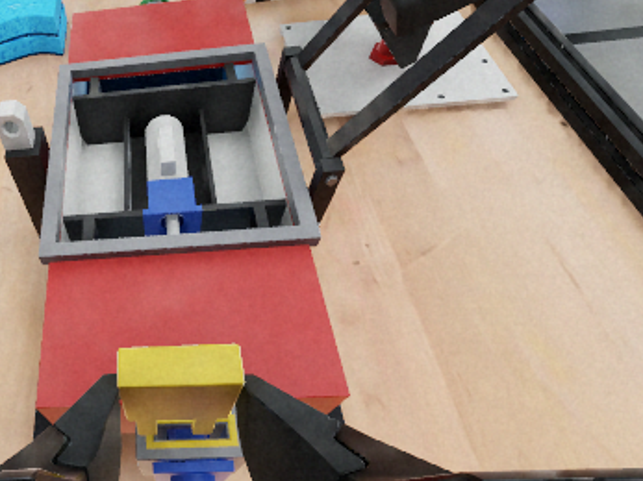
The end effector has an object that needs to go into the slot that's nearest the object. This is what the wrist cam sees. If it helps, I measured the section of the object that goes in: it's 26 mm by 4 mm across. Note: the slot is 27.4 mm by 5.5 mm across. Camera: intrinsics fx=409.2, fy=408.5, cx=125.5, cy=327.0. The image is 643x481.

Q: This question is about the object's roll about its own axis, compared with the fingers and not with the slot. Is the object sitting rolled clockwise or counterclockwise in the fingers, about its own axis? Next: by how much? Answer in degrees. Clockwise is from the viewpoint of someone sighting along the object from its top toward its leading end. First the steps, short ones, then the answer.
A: Across its leading end, its midline runs from (141, 432) to (208, 431)
Square in the fingers, that would run from (141, 433) to (208, 431)
So it's rolled about 1° clockwise
So: clockwise, 1°

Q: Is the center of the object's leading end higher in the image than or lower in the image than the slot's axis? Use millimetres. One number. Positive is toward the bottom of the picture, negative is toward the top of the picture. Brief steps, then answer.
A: Leading end at (174, 432), slot at (190, 431)
Gap along the axis ≈ 4.7 mm
Pushed straight in, it lands at (174, 435)
Its miss has a component of 3.4 px toward the bottom of the picture
Scale that way ≈ 2.66 px/mm
Offset = 3.4 / 2.66 = 1.3 mm
So: 1.3

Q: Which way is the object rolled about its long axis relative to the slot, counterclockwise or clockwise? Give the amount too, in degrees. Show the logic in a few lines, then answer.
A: Across its leading end, its midline runs from (141, 432) to (208, 431)
Matched to the slot, that would run from (141, 433) to (208, 431)
So it's rolled about 0°
So: 0°

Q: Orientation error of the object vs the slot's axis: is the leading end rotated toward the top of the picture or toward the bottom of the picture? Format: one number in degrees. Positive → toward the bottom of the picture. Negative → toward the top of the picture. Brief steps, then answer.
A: Leading end at (174, 432)
50 mm back along its center line: (177, 381)
If it were straight, that would be at (175, 388)
The difference has a component of 6.6 px toward the top of the picture
At about 3.65 px/mm, that's 6.6 / 3.65 = 1.8 mm
Its top leans asin(1.8 / 50) = 2° that way, so its leading end points toward the bottom of the picture
So: 2

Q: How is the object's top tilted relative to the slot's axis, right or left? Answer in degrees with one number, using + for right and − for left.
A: 1

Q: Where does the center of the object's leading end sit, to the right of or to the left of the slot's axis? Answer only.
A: left

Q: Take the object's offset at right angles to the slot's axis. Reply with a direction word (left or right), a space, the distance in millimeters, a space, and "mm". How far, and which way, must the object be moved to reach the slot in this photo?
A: right 6.2 mm

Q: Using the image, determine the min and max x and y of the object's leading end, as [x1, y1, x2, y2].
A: [141, 428, 208, 436]

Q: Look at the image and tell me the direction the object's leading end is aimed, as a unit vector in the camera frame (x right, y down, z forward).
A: [0.08, 0.49, 0.87]

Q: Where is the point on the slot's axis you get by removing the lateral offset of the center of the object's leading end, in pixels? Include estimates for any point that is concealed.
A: (191, 428)
